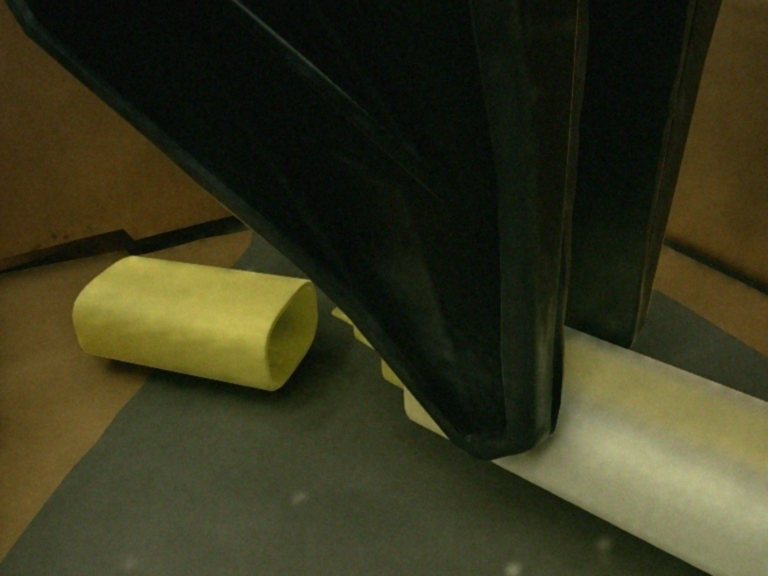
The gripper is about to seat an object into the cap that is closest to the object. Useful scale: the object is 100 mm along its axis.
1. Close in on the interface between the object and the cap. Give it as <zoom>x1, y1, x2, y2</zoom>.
<zoom>170, 170, 460, 460</zoom>
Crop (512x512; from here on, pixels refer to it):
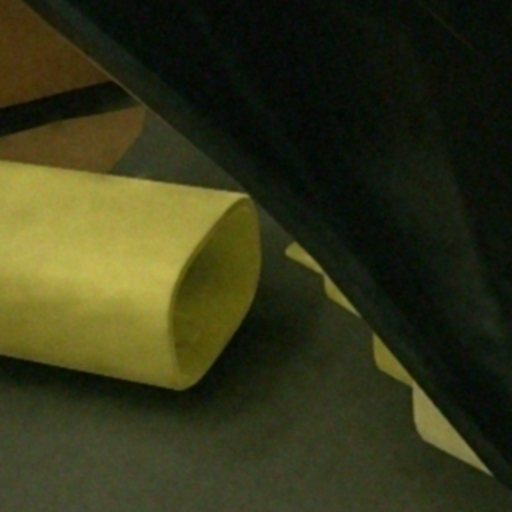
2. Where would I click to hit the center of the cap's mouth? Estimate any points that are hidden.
(217, 289)
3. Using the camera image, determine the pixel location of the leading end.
(301, 242)
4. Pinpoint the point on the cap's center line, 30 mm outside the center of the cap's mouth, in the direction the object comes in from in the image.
(490, 335)
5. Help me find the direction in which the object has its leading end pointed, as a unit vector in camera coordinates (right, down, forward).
[-0.77, -0.31, 0.55]
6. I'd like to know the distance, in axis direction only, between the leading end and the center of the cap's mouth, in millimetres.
11.7
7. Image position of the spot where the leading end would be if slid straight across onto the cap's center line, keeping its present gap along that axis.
(320, 306)
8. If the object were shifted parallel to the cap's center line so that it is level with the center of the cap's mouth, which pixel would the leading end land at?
(193, 226)
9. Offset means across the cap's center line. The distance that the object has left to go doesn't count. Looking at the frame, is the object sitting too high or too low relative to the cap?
Too high
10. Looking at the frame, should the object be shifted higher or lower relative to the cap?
Lower
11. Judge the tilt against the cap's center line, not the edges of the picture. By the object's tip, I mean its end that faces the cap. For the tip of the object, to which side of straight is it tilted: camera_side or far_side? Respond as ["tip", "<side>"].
["tip", "far_side"]
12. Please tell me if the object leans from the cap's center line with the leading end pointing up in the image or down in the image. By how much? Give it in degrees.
13 deg up
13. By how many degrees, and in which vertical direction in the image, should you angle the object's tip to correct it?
13° down
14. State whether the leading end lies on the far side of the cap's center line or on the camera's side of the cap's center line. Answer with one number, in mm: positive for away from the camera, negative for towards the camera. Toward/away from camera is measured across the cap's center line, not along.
-9.1
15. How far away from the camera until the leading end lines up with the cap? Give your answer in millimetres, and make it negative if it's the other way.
9.1
